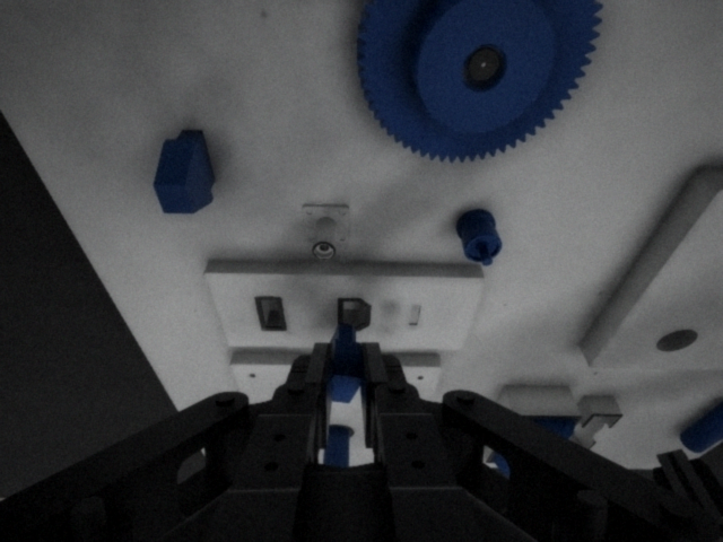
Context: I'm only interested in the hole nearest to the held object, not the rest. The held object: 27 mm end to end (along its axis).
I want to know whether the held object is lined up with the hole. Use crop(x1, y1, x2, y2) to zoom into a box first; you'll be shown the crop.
crop(310, 270, 450, 410)
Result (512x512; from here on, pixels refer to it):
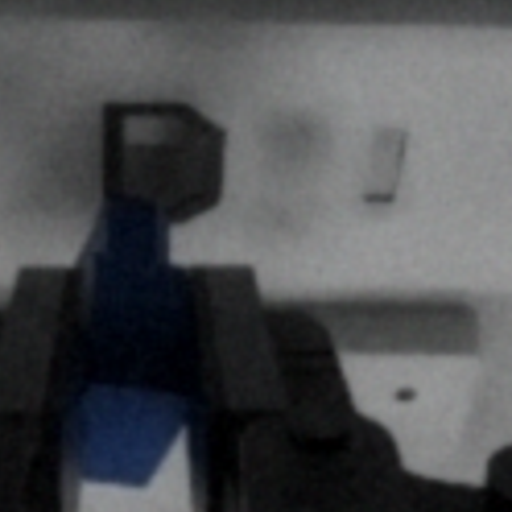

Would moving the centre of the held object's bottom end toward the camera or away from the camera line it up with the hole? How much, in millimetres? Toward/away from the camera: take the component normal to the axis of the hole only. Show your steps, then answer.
Leading end at (121, 237), hole at (162, 167)
Gap along the axis ≈ 8.0 mm
Pushed straight in, it lands at (123, 185)
Its miss has a component of 19.5 px away from the camera
Scale that way ≈ 5.17 px/mm
Offset = 19.5 / 5.17 = 3.8 mm
So: 3.8 mm toward

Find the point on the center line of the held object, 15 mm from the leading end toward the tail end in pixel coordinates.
(120, 345)

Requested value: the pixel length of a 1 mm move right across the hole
8.1

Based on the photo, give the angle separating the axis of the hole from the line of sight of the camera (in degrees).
50

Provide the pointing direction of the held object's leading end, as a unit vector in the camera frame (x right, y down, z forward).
[-0.02, -0.72, 0.70]
